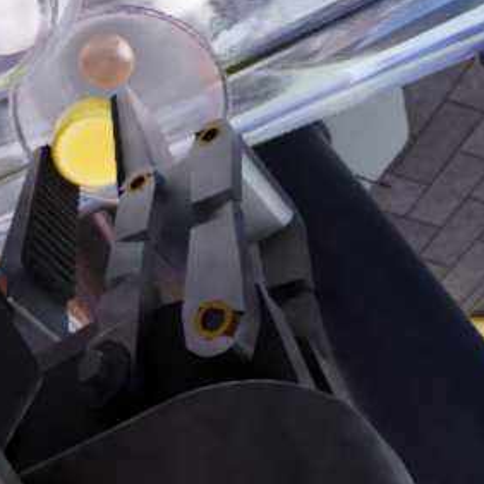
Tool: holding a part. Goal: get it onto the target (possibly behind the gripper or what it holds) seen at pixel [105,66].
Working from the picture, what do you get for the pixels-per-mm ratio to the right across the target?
2.3

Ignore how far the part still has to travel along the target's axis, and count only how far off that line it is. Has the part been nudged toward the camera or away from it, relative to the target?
Away from it

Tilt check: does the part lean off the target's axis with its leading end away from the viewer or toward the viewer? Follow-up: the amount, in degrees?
away, 1 deg

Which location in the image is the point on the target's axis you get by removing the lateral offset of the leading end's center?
(104, 96)

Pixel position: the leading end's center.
(93, 134)

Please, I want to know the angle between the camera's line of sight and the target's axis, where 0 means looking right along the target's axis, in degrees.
21 deg

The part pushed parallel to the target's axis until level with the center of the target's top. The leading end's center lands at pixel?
(96, 100)

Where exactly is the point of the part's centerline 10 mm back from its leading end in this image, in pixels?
(94, 147)
